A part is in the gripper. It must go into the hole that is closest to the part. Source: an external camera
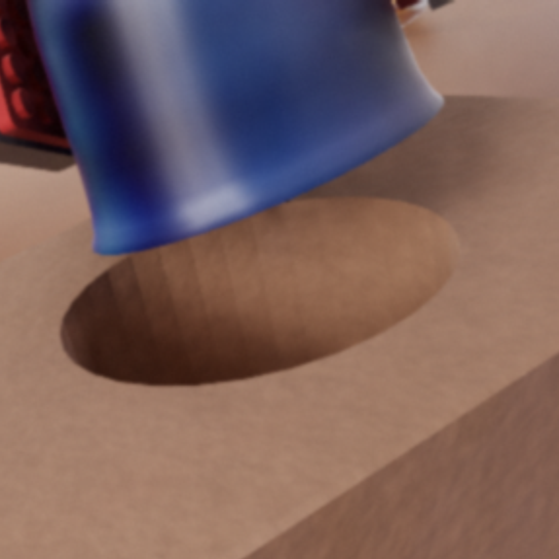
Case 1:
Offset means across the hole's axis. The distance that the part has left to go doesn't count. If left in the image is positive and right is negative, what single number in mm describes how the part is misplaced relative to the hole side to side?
-3.4 mm
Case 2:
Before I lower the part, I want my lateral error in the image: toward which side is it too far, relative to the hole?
The right.
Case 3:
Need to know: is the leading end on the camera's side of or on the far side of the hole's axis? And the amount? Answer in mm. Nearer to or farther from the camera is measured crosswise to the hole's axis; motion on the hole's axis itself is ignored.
6.5 mm to the far side
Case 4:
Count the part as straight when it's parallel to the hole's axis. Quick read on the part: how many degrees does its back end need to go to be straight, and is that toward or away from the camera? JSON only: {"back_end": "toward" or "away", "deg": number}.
{"back_end": "toward", "deg": 8}
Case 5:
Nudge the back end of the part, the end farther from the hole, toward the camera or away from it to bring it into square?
Toward the camera
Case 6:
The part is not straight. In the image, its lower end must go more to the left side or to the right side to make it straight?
left
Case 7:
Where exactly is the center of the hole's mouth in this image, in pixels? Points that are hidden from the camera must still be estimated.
(246, 279)
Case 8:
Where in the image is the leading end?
(255, 173)
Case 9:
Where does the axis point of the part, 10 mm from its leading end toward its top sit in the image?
(225, 88)
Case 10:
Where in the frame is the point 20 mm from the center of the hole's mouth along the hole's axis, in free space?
(209, 107)
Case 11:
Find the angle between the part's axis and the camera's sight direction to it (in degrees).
80
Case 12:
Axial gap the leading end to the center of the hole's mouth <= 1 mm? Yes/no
No
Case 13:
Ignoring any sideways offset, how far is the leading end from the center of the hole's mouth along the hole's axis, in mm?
9.8 mm
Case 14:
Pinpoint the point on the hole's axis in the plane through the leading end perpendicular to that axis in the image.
(229, 199)
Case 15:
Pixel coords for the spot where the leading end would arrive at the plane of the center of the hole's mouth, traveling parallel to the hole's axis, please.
(270, 251)
